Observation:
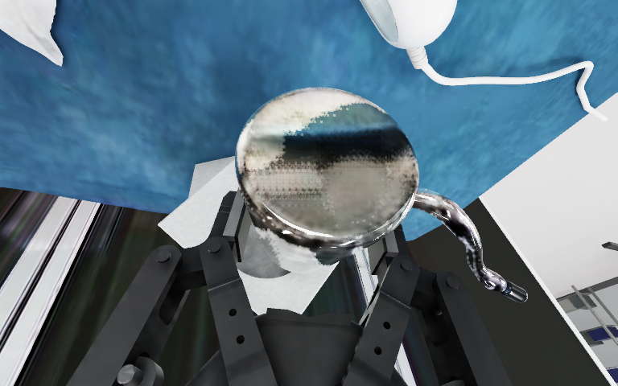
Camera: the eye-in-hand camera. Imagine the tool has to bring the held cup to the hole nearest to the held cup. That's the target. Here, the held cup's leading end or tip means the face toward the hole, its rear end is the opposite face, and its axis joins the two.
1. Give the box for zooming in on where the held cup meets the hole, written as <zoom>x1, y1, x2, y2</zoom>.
<zoom>170, 60, 450, 340</zoom>
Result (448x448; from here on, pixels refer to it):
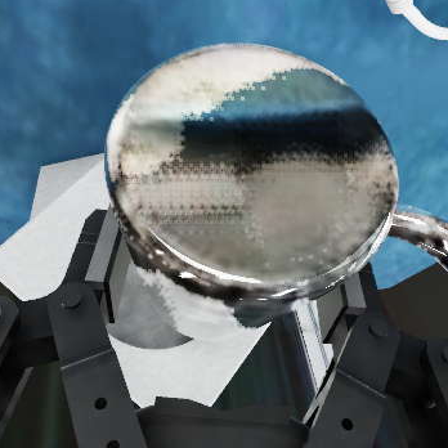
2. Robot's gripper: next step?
Shift the held cup 23.1 mm left. Then slide it straight in.
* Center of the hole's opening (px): (159, 270)
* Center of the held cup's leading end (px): (214, 269)
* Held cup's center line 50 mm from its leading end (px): (231, 217)
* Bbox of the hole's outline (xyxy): [81, 203, 232, 348]
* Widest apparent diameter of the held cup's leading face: 139 px
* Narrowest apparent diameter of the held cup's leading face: 133 px
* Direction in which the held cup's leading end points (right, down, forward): [-0.13, 0.44, 0.89]
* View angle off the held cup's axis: 19.6 degrees
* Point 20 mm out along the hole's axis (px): (159, 255)
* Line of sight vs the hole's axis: 18.2 degrees
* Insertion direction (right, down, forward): [-0.13, 0.44, 0.89]
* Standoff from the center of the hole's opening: 17.3 mm
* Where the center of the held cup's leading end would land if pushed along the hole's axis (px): (209, 281)
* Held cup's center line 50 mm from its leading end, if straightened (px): (232, 218)
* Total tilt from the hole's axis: 0.4 degrees
